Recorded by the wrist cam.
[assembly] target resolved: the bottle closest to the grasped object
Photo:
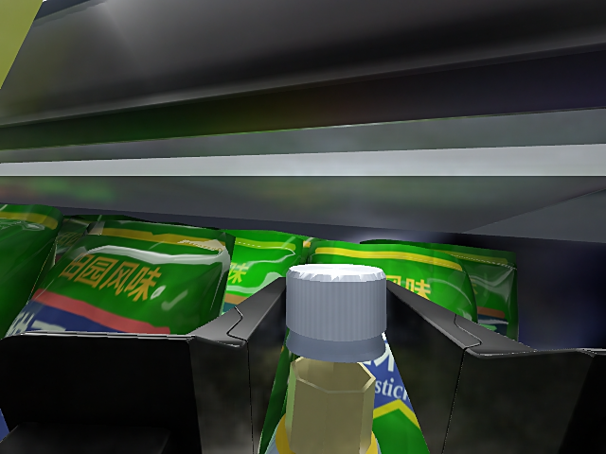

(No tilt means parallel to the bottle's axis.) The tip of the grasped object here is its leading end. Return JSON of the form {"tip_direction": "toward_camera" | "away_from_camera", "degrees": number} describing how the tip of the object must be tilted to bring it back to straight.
{"tip_direction": "toward_camera", "degrees": 2}

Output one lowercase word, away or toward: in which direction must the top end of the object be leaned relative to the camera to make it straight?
away

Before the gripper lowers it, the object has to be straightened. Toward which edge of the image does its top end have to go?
Right

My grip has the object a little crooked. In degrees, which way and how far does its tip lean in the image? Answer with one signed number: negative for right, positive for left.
-5°

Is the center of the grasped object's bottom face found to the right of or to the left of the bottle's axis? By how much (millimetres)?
0 mm
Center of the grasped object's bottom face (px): (334,339)
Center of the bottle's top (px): (331,370)
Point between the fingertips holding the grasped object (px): (328,290)
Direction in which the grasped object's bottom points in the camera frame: [-0.01, 1.00, -0.04]
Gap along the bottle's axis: 11 mm
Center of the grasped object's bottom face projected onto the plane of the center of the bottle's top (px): (332,369)
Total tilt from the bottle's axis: 5°
